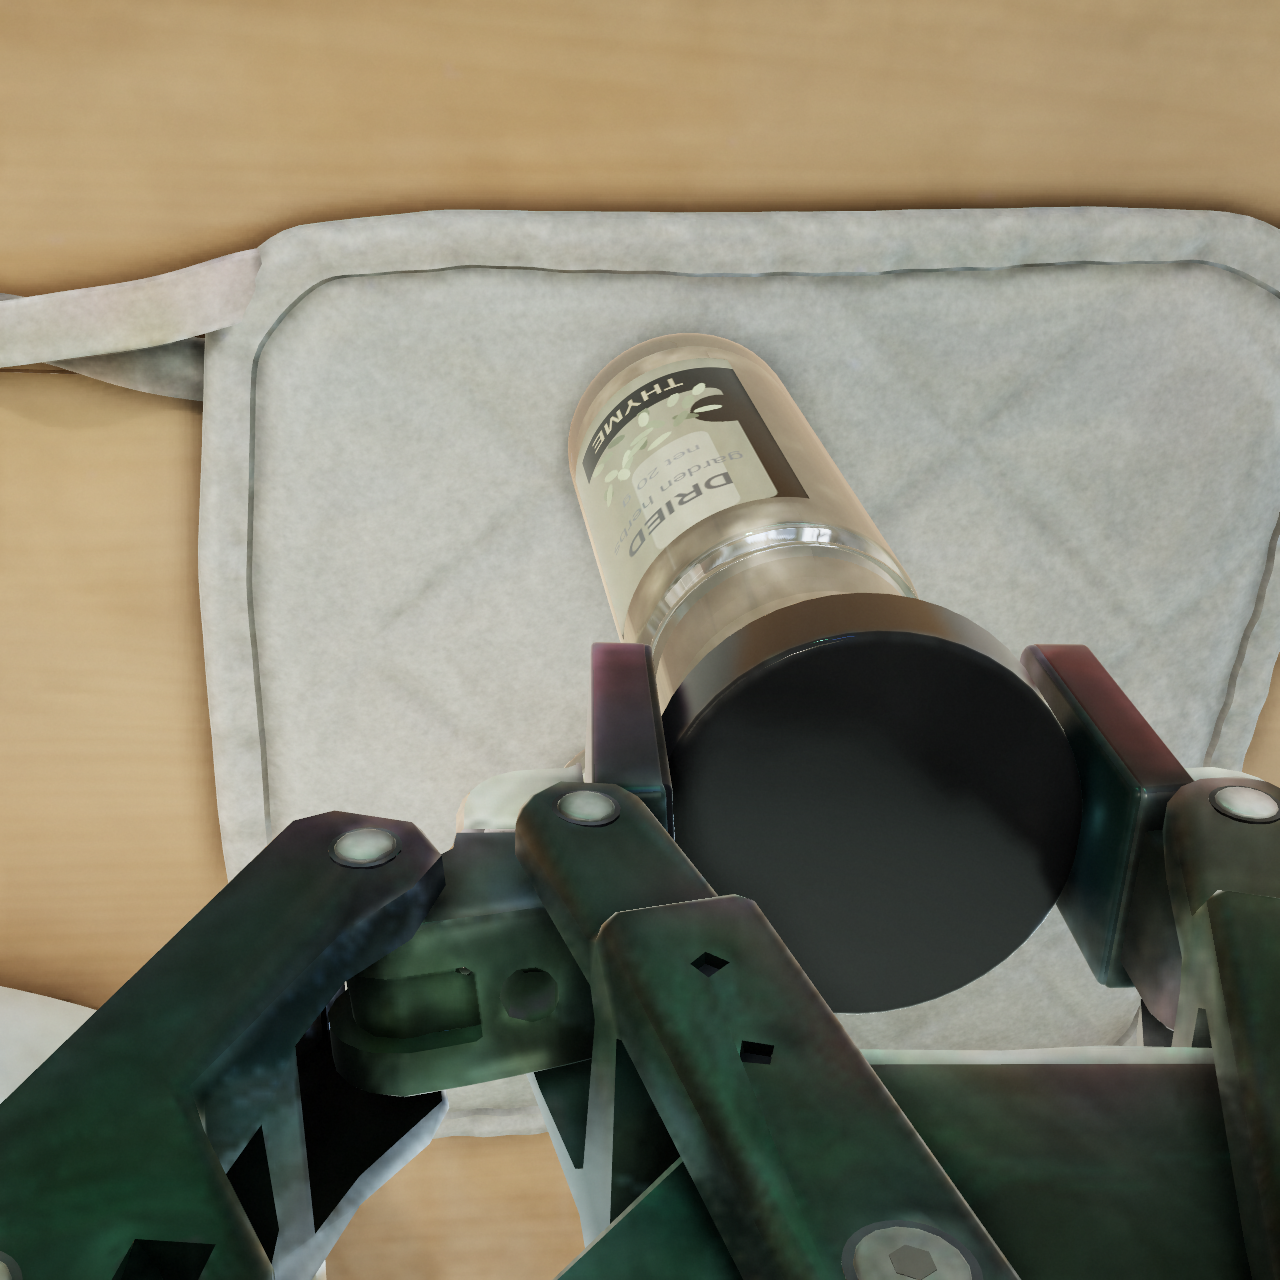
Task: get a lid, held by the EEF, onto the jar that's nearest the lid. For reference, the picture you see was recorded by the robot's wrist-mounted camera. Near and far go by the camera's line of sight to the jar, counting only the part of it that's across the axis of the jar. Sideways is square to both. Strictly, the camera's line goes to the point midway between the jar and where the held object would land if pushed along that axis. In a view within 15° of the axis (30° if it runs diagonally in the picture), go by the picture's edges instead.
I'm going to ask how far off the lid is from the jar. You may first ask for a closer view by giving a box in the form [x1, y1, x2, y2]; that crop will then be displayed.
[510, 480, 1270, 1240]
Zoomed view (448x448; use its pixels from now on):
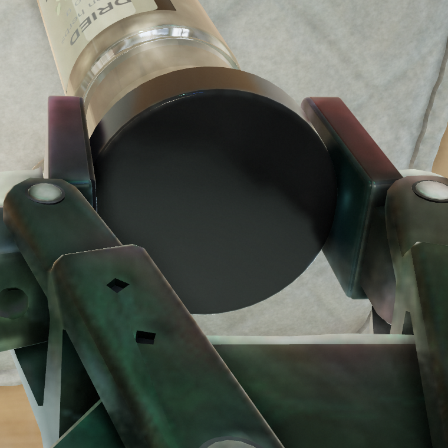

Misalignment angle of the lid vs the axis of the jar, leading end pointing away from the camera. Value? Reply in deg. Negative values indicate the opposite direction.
+11.4

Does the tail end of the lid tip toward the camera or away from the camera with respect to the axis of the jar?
toward

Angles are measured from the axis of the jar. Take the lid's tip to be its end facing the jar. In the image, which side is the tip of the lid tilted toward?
Right

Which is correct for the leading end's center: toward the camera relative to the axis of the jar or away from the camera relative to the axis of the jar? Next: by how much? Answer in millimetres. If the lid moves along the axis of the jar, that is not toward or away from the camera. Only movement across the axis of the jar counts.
toward, 11.1 mm

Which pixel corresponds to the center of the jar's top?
x=175, y=139

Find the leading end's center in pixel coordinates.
x=200, y=179

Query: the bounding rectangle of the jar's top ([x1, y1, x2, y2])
[93, 65, 256, 206]

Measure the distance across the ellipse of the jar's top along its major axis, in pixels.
167 px

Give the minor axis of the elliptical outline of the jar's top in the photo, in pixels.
133 px

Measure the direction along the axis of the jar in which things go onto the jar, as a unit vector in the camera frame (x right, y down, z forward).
[-0.16, -0.51, 0.84]

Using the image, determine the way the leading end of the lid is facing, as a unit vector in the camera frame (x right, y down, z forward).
[-0.03, -0.37, 0.93]

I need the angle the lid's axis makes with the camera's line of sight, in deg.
29.0°

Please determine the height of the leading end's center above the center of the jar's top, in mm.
28.4 mm

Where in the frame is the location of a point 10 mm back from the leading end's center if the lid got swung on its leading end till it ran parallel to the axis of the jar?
x=217, y=214

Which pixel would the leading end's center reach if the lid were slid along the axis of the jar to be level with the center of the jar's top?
x=161, y=97
